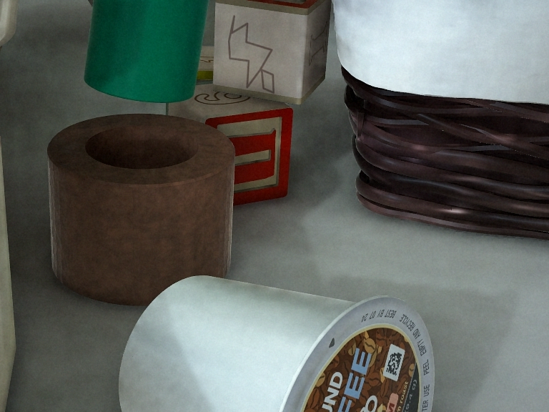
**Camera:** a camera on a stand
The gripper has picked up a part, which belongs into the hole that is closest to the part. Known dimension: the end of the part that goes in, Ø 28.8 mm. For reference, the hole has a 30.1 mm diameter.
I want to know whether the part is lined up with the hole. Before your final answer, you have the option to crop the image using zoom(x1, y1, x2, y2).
zoom(20, 0, 260, 240)
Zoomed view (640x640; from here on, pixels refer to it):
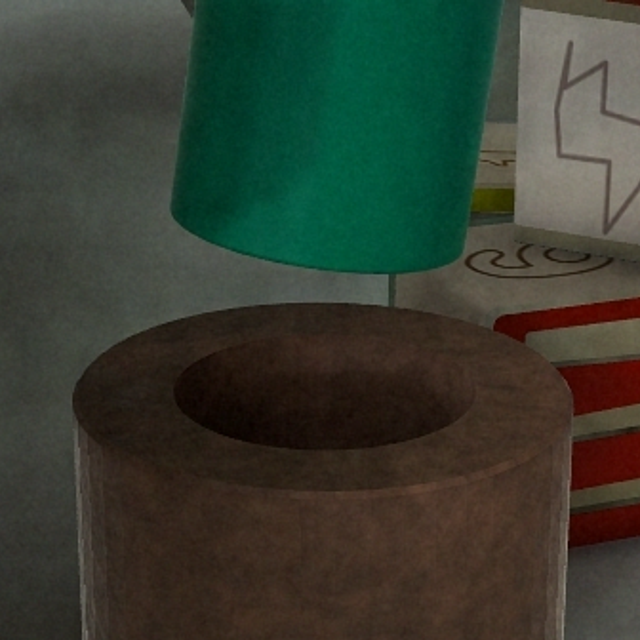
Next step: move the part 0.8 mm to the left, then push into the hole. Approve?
Not yet. That move goes the wrong way. Tilt the part's back end 7° to the left and 5° toward the viewer, pivoting on its bottom. Shift the part 0.8 mm to the right. Then guide it straight in.
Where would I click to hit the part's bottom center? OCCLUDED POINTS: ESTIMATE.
x=317, y=231
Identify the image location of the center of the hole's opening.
x=325, y=389
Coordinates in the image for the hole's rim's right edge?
x=477, y=390
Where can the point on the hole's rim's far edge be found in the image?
x=325, y=333
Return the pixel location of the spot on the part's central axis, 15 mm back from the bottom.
x=338, y=78
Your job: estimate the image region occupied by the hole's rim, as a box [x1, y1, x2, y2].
[173, 334, 475, 450]
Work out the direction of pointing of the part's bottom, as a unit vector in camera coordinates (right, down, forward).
[-0.17, 0.92, 0.34]
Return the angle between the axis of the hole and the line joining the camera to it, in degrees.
67
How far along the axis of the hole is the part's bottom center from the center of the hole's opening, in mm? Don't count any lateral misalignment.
16.5 mm
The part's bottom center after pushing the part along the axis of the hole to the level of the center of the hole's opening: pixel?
x=317, y=389
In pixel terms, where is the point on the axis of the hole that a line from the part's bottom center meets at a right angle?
x=326, y=231
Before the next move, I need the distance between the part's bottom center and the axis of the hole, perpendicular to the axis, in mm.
0.8
